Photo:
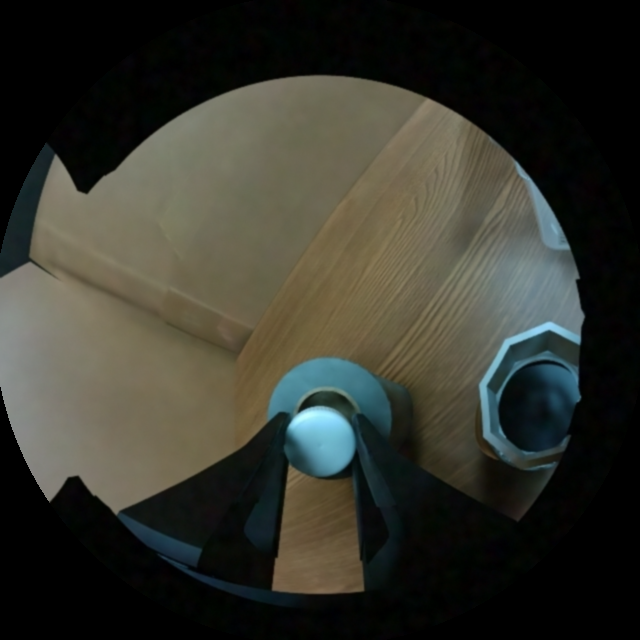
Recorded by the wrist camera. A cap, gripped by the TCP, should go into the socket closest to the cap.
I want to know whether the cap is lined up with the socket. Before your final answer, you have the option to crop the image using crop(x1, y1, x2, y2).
crop(270, 370, 400, 500)
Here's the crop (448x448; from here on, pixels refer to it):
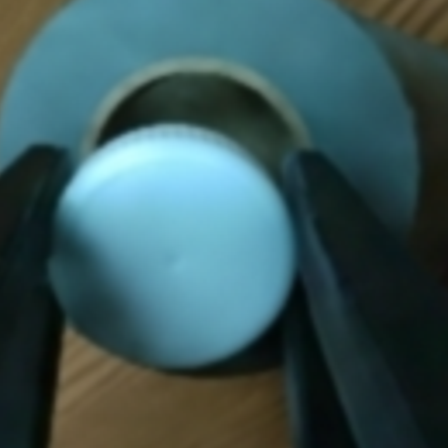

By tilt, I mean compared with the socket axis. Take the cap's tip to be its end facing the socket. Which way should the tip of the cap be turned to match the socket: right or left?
Right

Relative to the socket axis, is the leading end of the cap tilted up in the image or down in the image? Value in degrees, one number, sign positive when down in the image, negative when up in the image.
1

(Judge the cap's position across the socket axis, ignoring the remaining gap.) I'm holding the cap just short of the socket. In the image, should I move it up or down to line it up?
up

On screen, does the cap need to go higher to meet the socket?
Yes
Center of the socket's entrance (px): (193, 175)
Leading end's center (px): (172, 233)
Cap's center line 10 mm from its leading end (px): (172, 250)
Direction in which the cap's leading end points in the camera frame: [0.00, 0.31, 0.95]
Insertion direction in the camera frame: [0.24, 0.29, 0.93]
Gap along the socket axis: 11 mm
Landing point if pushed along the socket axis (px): (190, 218)
